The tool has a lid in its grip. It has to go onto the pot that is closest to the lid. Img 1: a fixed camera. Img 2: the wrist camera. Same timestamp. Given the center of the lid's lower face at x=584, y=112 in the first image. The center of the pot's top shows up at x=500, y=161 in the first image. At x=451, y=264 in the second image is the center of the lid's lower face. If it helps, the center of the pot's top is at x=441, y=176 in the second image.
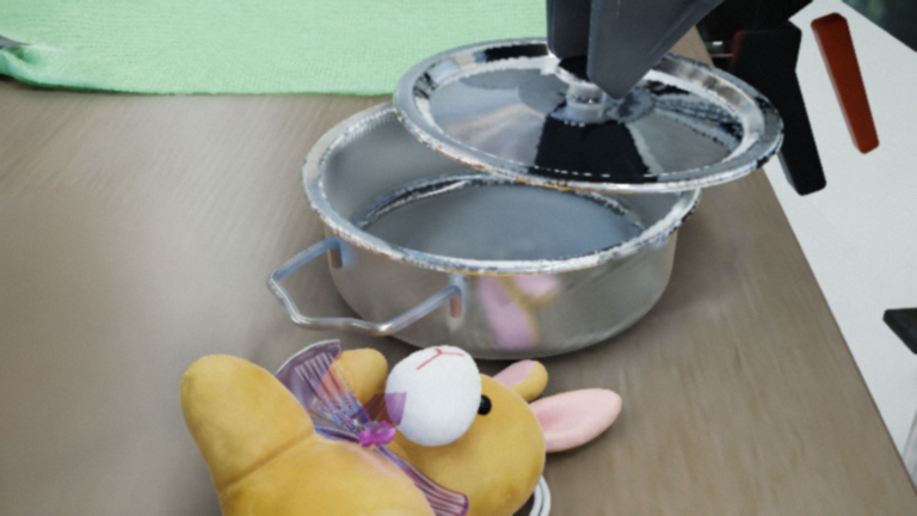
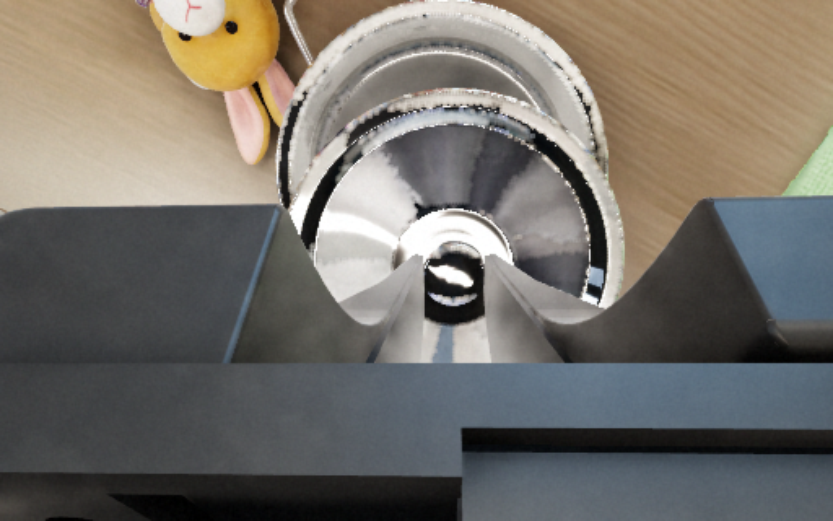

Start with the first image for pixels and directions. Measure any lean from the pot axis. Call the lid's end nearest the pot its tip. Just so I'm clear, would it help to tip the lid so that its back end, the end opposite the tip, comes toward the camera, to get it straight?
Yes

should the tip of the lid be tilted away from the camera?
yes
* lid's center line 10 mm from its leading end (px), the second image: x=453, y=273
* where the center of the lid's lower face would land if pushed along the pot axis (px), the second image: x=450, y=260
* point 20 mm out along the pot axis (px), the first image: x=501, y=86
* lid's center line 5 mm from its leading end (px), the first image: x=586, y=93
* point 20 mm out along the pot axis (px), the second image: x=444, y=178

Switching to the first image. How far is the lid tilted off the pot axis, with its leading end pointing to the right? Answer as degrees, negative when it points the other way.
-3

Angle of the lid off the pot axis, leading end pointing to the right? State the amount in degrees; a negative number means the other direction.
-3
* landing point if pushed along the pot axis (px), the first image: x=582, y=137

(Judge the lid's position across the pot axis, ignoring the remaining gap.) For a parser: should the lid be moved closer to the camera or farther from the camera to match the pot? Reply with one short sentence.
It should be moved closer to the camera.

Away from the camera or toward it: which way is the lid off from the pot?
away

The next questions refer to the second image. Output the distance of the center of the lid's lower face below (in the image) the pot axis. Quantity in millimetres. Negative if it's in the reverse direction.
+25.3

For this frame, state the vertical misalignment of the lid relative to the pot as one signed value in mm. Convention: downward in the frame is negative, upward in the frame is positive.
-25.3 mm

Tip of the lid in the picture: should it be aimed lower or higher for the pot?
lower

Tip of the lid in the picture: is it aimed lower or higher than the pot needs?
higher
